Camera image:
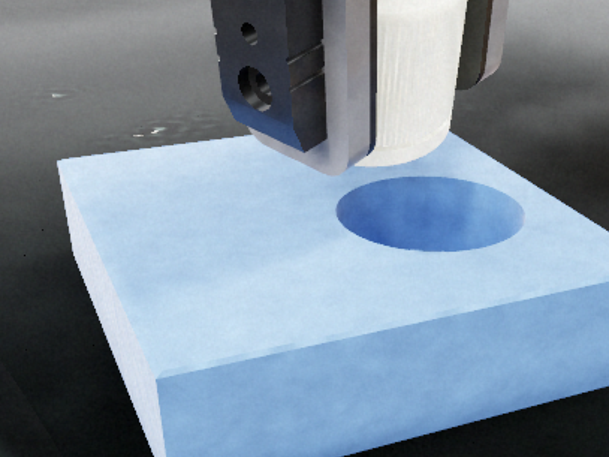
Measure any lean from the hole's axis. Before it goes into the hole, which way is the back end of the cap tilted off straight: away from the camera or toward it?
The back end is tilted 14.9° toward the camera.
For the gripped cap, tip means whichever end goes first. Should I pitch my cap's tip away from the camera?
No.
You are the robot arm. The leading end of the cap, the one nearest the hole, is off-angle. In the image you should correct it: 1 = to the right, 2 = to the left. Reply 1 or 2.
1
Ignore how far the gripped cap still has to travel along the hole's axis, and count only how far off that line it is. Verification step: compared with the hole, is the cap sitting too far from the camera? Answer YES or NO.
YES
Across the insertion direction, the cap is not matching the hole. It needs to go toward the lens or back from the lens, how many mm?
Toward the lens, 8.7 mm.
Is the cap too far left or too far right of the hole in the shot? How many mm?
Left, 11.7 mm
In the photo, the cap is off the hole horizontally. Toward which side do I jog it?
The right side
